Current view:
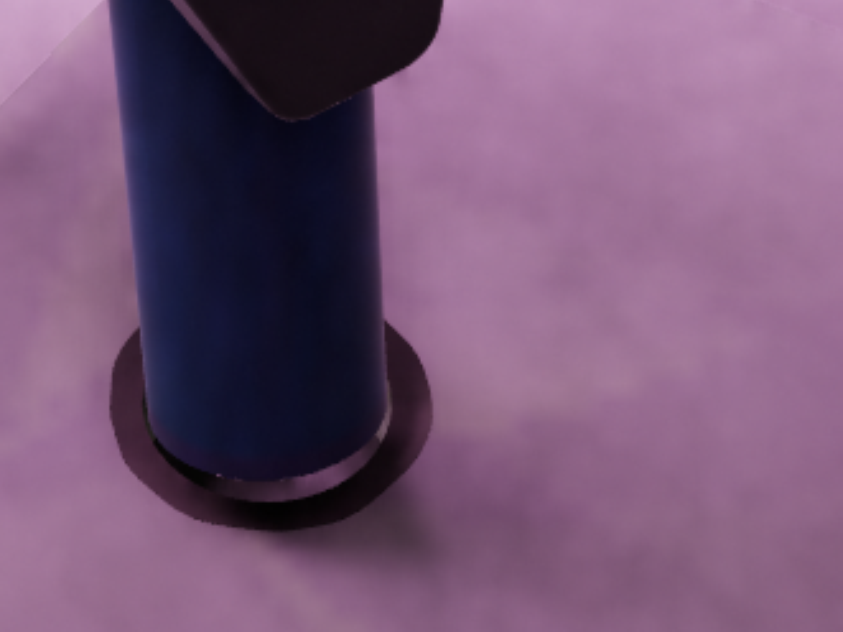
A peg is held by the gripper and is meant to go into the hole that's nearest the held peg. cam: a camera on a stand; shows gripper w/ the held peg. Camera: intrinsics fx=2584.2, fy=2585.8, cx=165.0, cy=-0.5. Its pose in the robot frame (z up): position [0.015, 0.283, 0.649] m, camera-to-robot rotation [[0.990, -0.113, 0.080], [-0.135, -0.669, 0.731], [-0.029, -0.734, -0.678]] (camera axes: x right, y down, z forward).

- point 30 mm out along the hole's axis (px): [265, 88]
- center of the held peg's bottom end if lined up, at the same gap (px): [266, 374]
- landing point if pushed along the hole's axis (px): [267, 433]
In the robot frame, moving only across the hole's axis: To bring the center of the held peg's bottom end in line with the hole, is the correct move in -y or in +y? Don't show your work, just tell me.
+y
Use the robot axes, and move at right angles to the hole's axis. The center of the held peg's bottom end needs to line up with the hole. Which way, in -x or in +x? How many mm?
0.4 mm +x
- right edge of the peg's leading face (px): [388, 404]
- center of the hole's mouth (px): [266, 399]
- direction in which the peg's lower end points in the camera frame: [0.08, 0.88, 0.47]
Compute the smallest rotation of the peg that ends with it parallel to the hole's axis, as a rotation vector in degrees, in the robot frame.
[14, 1, 0]
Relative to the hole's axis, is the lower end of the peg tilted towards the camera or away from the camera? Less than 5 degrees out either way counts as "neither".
towards
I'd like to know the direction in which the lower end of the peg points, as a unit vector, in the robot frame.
[0.01, -0.25, -0.97]
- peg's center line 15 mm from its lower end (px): [254, 222]
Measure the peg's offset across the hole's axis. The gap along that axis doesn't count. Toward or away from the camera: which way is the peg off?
Toward the camera
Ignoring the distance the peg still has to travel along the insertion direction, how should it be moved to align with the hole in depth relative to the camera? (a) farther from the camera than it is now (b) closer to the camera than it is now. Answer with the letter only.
a
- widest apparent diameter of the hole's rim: 250 px
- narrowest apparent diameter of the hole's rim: 197 px
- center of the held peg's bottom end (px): [267, 409]
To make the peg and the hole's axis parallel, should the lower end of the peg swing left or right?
left
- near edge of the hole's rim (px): [267, 502]
